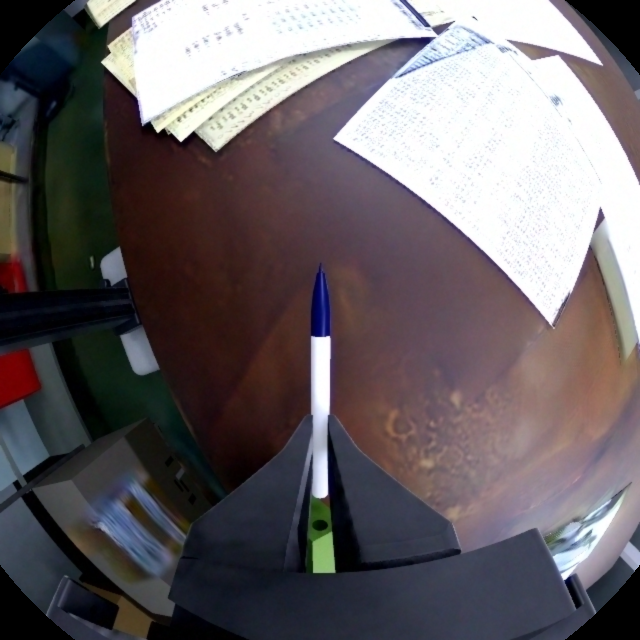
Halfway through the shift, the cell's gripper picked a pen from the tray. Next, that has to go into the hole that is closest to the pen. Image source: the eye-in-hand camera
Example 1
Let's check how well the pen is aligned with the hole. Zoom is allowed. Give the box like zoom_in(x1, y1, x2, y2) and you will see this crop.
zoom_in(260, 450, 370, 560)
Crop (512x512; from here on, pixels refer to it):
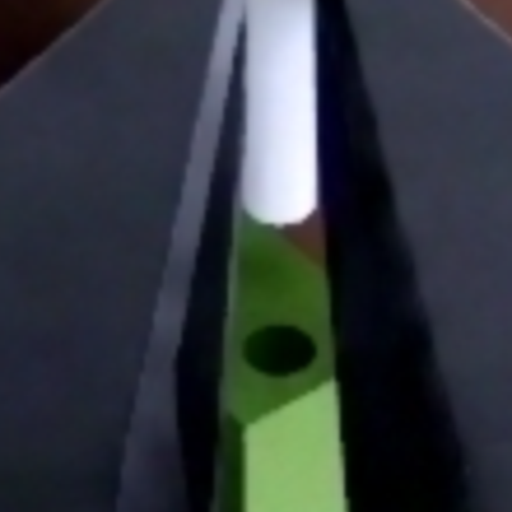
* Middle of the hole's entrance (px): [278, 349]
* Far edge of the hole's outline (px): [279, 324]
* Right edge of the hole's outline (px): [316, 350]
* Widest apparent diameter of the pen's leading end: 72 px
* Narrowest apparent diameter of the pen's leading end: 46 px
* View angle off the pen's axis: 47°
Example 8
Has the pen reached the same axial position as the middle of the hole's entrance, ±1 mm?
No
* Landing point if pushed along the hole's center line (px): [278, 340]
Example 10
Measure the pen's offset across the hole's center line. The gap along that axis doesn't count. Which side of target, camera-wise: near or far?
Far.
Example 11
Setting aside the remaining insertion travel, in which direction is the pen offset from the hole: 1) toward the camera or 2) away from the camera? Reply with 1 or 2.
2
